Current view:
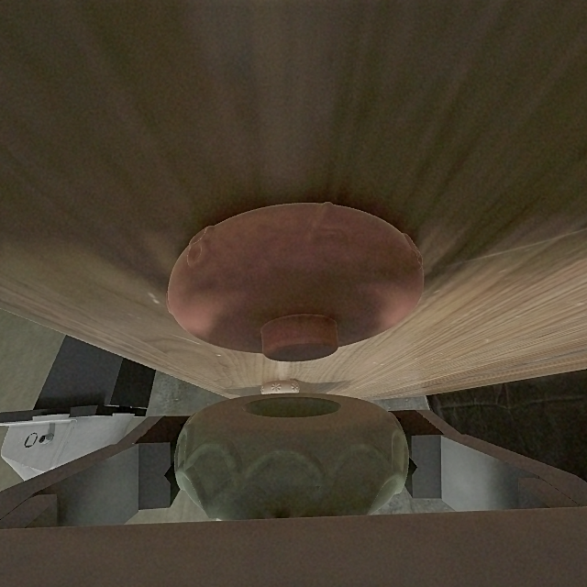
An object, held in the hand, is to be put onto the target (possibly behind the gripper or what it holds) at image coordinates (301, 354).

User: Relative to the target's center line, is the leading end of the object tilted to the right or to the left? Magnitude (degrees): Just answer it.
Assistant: 4° right
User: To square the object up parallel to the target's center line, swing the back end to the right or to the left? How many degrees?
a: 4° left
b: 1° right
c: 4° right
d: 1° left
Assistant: c
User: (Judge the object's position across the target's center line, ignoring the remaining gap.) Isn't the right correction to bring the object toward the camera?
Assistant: Yes
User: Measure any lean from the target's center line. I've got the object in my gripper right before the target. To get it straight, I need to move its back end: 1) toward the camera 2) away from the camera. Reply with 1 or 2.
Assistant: 1
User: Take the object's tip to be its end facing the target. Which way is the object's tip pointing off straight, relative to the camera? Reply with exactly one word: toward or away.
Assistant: toward
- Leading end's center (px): (291, 405)
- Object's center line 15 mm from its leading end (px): (292, 457)
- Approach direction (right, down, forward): [-0.07, -0.87, 0.49]
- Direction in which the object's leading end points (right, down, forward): [-0.01, -0.96, 0.27]
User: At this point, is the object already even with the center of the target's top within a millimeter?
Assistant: No
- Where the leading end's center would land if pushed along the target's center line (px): (289, 359)
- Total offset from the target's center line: 8 mm
